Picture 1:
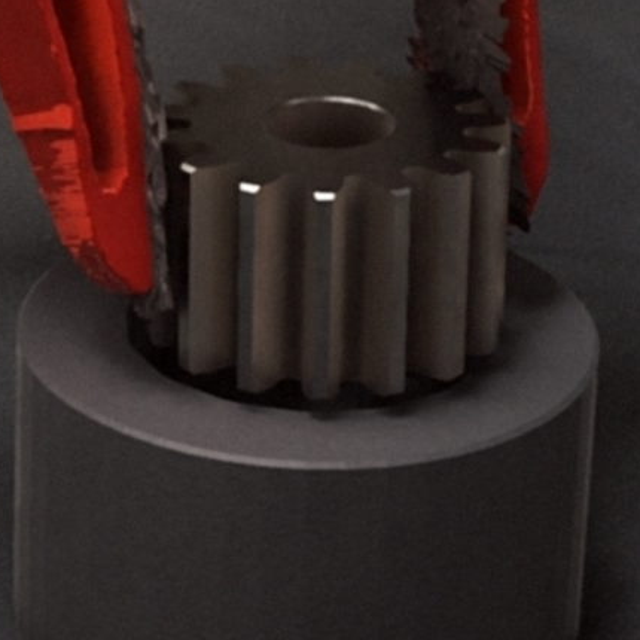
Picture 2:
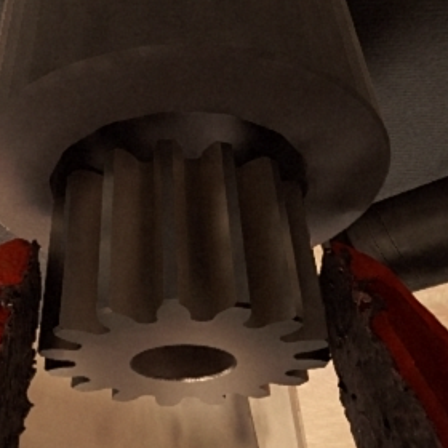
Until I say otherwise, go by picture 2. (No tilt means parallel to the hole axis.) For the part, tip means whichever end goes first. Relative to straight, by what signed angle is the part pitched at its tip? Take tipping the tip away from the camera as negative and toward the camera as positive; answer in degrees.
-2°
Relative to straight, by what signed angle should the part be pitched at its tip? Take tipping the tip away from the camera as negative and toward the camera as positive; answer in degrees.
+2°
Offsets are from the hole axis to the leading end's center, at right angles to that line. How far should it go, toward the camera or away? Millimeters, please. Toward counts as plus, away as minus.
+3.4 mm
